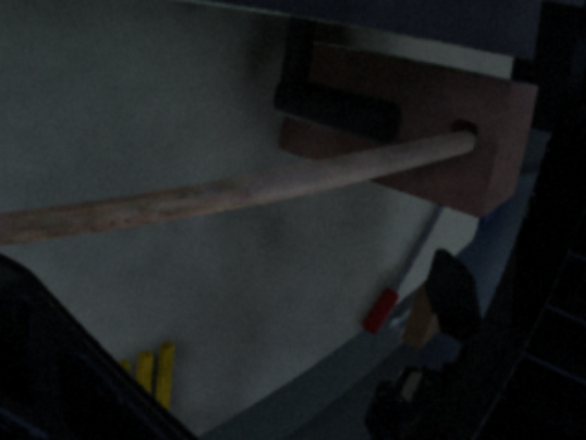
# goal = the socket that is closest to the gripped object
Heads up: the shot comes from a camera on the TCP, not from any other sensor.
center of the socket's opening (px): [462, 134]
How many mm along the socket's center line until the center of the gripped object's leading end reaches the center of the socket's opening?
Unclear at this size: roughly 0 to 10 mm. A closer look would settle it.
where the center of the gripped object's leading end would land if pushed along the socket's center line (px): [470, 140]
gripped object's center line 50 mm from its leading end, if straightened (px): [423, 151]
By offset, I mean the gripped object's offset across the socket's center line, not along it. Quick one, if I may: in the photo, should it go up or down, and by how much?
Up, 2.9 mm
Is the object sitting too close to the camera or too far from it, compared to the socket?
Too close
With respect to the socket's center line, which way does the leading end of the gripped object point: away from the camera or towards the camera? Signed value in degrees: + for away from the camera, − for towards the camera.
-5
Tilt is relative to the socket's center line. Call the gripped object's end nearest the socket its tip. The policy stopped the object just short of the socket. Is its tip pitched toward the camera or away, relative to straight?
Its tip is pitched toward the camera.
